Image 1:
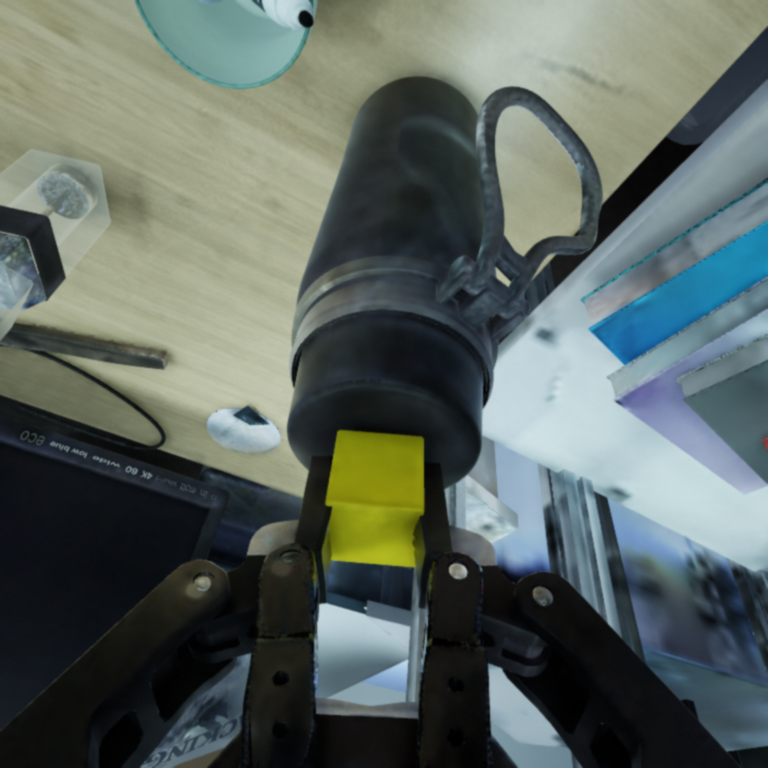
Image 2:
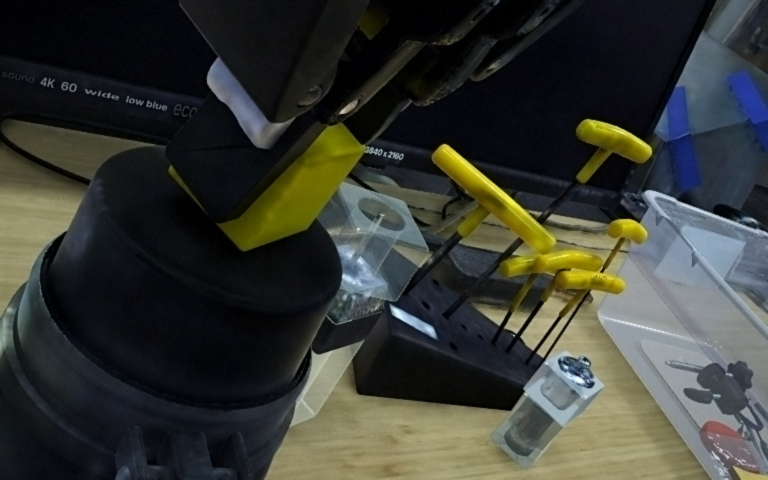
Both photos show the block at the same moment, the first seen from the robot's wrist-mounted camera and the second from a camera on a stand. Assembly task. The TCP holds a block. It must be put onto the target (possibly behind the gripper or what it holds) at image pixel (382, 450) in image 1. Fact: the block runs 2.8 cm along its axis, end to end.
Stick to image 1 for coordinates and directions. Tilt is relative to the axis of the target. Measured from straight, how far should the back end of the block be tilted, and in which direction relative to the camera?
8.2°, away from the camera
